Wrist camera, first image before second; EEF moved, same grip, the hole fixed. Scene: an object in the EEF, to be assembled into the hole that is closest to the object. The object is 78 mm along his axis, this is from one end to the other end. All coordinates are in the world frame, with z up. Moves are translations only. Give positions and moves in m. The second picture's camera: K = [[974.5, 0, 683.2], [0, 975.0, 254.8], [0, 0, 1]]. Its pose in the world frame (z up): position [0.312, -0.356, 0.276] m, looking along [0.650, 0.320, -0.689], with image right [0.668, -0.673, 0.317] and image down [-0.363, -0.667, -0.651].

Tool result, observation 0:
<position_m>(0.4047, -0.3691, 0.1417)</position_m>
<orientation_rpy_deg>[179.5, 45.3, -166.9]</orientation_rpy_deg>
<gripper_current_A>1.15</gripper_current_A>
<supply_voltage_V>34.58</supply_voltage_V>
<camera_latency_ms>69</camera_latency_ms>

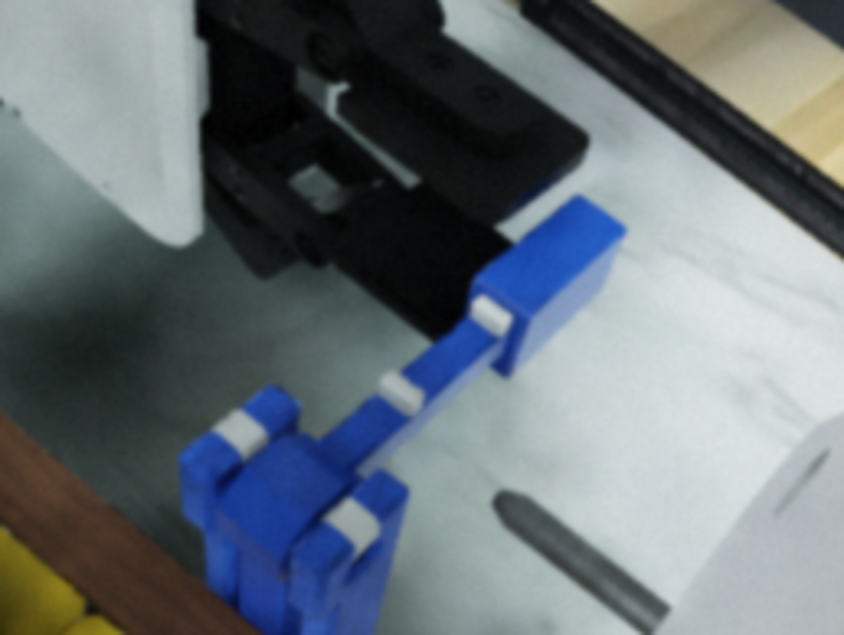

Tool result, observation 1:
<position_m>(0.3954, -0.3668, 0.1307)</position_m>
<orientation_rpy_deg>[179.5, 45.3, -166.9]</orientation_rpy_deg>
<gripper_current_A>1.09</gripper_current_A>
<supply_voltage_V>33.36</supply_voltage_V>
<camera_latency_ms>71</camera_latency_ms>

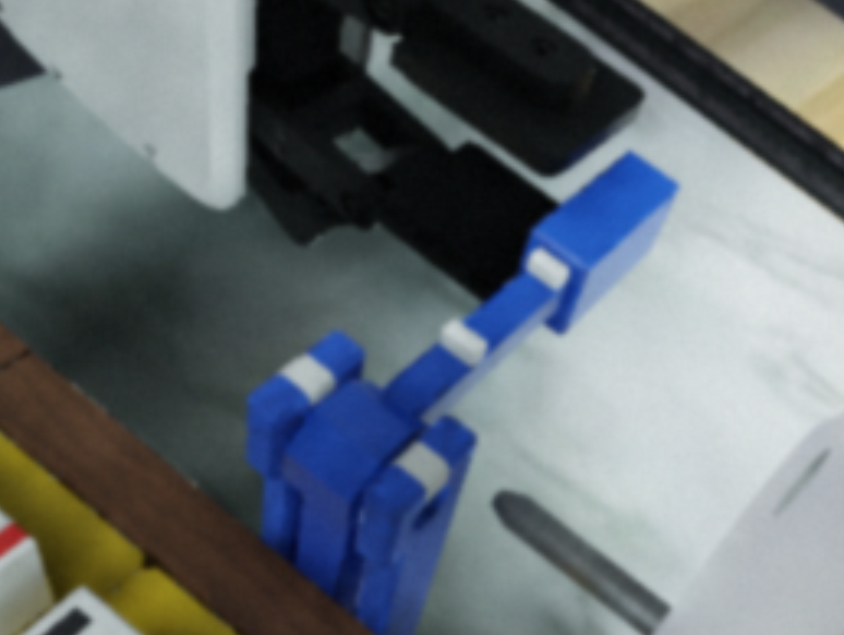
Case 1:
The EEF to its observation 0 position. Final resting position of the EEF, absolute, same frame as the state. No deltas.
(0.4047, -0.3691, 0.1417)

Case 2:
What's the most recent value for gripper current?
1.09 A
